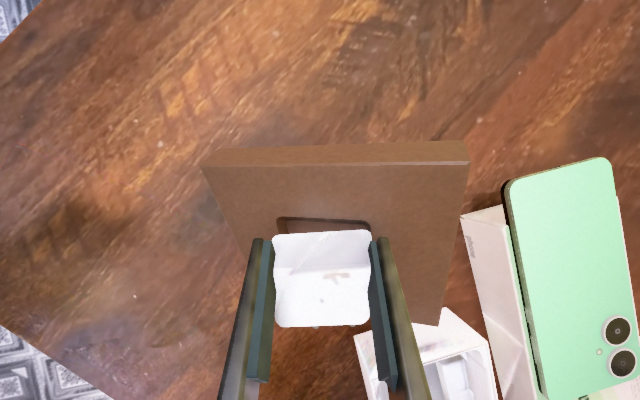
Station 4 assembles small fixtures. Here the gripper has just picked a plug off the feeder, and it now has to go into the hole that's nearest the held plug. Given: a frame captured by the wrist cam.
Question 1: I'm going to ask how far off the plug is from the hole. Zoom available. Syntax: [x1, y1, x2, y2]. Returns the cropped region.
[270, 180, 430, 340]
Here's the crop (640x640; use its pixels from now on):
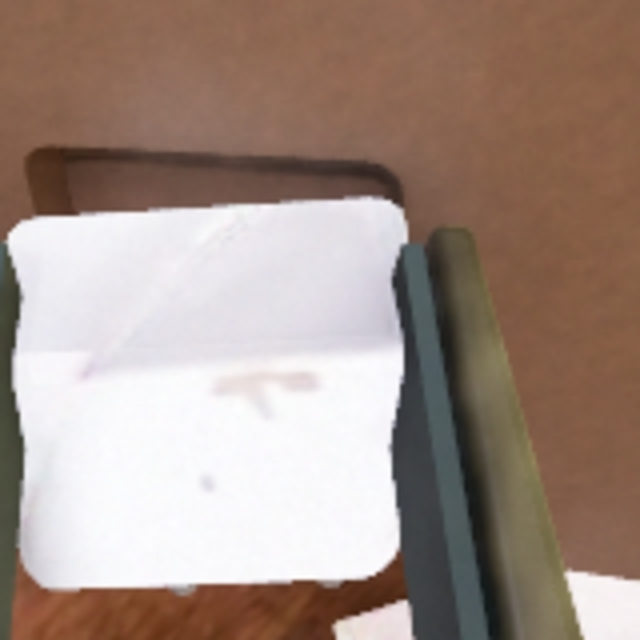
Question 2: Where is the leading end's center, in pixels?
(206, 324)
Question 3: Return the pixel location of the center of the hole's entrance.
(216, 287)
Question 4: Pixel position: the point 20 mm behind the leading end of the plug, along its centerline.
(205, 472)
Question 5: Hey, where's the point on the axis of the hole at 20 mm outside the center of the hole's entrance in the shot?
(174, 418)
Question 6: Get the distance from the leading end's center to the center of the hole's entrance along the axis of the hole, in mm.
8 mm
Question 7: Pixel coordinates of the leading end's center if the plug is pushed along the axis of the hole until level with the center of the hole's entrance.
(221, 274)
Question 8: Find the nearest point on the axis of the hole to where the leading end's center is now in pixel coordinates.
(200, 336)
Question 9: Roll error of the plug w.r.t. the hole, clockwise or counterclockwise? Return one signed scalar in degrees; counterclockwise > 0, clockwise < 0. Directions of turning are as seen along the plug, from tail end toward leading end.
-4
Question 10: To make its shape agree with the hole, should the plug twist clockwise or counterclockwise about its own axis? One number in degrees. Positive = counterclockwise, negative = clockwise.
4
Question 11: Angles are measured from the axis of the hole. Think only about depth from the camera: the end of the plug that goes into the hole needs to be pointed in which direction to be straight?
Toward the camera
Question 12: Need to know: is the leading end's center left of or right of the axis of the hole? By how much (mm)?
0 mm
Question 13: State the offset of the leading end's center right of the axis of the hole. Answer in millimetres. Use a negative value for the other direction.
0
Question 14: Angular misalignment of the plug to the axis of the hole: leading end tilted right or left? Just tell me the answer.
Left
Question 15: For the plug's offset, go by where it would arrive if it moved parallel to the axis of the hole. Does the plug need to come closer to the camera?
No.
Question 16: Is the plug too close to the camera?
Yes.
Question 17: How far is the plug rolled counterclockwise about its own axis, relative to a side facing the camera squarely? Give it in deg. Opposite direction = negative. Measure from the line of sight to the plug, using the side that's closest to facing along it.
5
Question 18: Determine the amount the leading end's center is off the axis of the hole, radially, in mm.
3 mm
